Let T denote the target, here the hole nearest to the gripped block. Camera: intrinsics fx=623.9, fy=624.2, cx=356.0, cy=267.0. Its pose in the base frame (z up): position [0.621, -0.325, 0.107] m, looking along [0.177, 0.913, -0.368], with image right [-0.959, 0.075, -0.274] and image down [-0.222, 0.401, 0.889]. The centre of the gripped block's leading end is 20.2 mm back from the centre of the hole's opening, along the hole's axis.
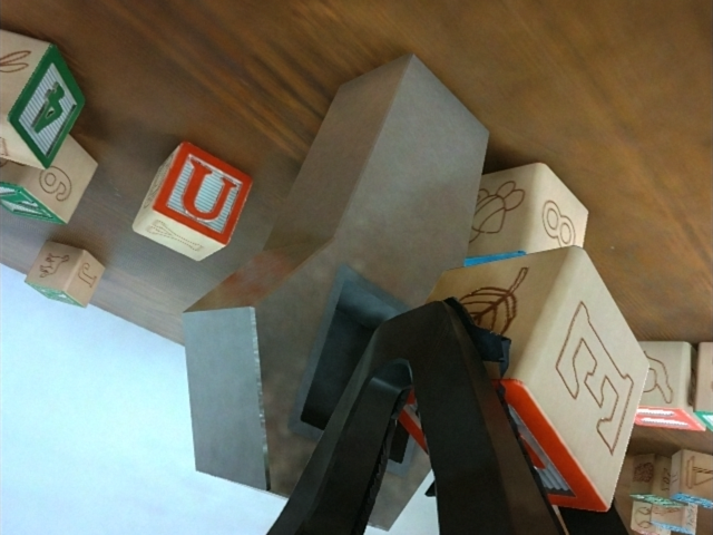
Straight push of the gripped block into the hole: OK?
No. Swing the gripped block's rear end 3 degrees down in the image, pivoting on its leading end. Twist it 21 degrees counterclockwise, as seen from its rear end. Then slide it straight in.
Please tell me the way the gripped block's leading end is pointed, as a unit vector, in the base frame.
[0.74, 0.68, 0.05]
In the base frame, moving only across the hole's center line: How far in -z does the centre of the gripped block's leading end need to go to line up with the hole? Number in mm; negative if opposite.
0.4
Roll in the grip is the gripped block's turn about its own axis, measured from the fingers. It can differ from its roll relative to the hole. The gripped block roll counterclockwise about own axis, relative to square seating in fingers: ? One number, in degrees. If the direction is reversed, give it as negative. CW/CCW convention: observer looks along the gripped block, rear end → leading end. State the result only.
-14
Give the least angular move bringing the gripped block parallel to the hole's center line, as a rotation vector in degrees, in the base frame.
[-2, 2, -1]
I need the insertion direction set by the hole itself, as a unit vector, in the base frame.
[0.75, 0.66, 0.00]
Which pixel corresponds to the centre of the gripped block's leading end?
[448, 378]
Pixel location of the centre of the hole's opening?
[374, 373]
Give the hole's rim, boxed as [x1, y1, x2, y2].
[299, 277, 434, 464]
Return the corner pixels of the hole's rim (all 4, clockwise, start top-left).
[345, 277], [434, 335], [401, 464], [299, 420]
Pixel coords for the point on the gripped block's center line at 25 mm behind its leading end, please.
[568, 374]
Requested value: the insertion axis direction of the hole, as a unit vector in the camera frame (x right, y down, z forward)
[-0.67, 0.10, 0.73]
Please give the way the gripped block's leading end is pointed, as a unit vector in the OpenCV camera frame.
[-0.67, 0.16, 0.73]
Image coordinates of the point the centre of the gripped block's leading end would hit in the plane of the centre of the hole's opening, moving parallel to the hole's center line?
[374, 375]
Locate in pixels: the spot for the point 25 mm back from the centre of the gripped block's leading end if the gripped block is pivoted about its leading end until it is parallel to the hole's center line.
[569, 383]
